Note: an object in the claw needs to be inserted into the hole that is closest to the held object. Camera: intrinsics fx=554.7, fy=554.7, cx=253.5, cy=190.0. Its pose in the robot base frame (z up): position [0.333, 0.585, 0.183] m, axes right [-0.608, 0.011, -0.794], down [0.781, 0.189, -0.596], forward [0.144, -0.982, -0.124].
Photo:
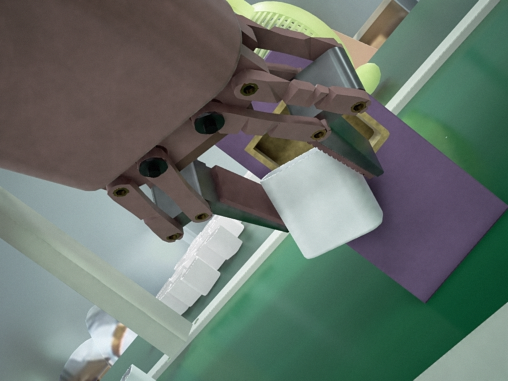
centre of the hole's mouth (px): [318, 141]
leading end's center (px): [326, 190]
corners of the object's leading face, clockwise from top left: [274, 169], [335, 135], [379, 212], [317, 242]
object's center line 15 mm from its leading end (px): [322, 198]
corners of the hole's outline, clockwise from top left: [309, 74], [383, 133], [326, 204], [252, 148]
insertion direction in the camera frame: [-0.01, -0.19, 0.98]
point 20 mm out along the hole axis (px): [323, 145]
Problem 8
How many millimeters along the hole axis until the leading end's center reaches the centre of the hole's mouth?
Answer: Unclear from nearly end-on: roughly 0 to 24 mm. A side view would help.
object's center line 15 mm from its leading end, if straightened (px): [330, 196]
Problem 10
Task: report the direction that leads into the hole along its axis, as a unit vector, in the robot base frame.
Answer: [0.00, -1.00, 0.00]
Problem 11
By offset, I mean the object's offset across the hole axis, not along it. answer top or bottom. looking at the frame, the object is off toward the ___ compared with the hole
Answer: bottom
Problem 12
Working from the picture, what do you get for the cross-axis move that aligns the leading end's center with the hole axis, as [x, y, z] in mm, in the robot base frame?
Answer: [-17.5, 0.0, 17.8]
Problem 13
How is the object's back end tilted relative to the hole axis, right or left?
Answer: left
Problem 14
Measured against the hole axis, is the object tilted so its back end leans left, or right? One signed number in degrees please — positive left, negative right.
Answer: 15
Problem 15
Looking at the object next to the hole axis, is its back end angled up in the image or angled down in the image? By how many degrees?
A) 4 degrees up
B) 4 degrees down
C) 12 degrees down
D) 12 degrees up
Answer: B
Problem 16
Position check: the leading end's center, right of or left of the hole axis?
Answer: right
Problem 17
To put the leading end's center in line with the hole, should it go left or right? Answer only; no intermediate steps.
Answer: left
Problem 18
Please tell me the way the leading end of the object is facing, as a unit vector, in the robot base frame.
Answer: [-0.21, -0.96, -0.17]
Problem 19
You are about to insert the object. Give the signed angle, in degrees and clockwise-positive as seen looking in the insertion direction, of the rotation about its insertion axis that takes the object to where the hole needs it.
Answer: -22°
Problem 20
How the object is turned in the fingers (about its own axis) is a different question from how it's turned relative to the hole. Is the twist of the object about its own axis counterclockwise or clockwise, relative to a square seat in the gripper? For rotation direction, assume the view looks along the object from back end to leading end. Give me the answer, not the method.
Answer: clockwise
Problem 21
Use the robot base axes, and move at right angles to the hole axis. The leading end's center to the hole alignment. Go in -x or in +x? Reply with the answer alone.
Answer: -x
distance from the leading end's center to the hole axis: 25.0 mm
